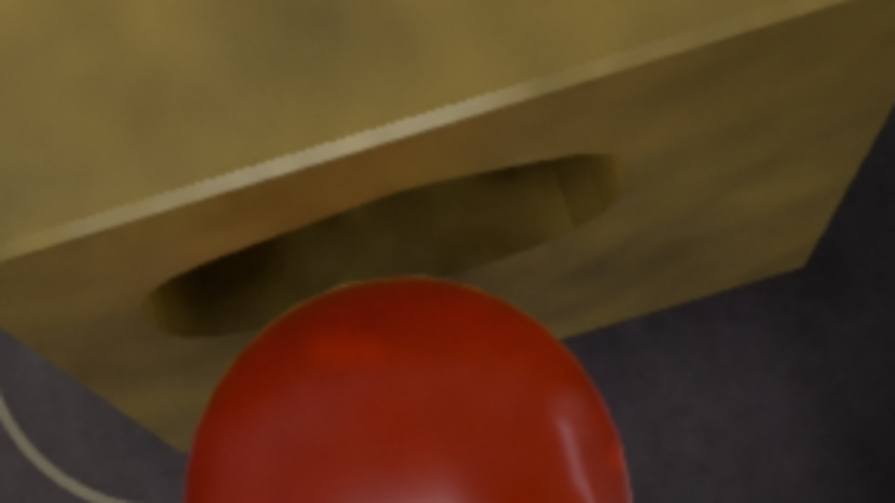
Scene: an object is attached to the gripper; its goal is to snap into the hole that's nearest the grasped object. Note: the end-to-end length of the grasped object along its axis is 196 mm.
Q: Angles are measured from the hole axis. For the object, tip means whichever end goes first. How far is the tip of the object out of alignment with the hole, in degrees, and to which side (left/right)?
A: 12 degrees, right
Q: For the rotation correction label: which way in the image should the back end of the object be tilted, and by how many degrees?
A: Right, 12°
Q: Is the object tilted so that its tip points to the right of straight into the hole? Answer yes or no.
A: yes
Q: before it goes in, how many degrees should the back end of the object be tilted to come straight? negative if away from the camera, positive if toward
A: +2°
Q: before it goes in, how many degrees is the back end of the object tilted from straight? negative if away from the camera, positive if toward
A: -2°
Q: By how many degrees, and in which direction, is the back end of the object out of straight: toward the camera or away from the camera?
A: 2°, away from the camera
